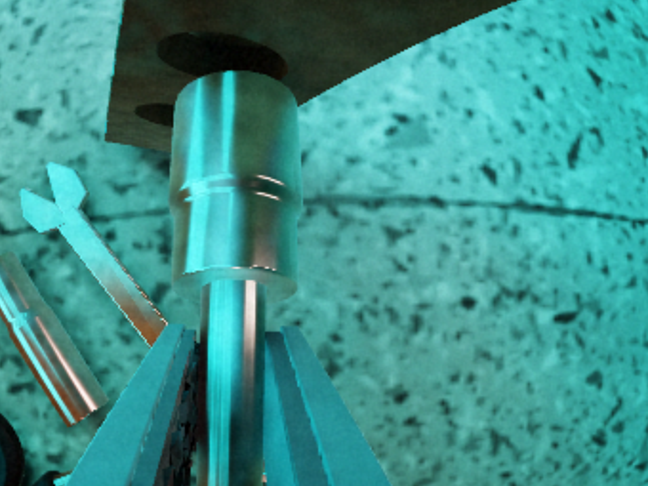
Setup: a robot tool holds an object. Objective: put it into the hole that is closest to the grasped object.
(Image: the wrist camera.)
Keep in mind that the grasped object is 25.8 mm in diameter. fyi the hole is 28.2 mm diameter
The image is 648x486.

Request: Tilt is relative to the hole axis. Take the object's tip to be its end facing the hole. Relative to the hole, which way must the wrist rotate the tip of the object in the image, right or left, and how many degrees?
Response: Right, 7 degrees

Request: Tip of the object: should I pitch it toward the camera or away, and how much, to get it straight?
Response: Toward, 22°

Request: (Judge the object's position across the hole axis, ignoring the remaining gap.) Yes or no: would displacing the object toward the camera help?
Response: Yes

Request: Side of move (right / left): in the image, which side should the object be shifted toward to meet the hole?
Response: Left

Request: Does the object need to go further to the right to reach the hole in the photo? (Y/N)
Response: N
